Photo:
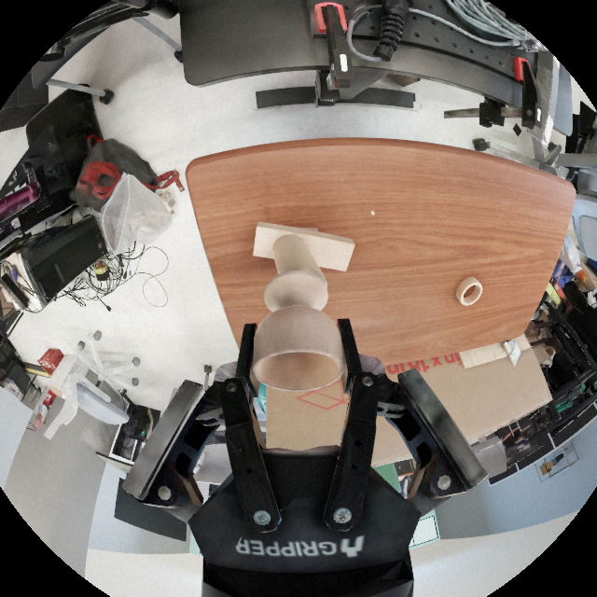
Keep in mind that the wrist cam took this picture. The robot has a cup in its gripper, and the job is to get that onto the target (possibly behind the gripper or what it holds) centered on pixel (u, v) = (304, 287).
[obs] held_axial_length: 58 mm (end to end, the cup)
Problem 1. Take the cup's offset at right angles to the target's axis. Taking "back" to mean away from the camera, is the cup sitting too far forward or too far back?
too far forward

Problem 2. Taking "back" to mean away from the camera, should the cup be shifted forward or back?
back

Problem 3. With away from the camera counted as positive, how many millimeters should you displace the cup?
1.8 mm

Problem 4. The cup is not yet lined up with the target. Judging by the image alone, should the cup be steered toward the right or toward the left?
Toward the right

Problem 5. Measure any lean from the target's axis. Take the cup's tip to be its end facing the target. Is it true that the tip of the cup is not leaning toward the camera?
No

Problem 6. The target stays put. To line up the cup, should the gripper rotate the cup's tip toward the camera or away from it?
Rotate the tip 9° away from the camera.
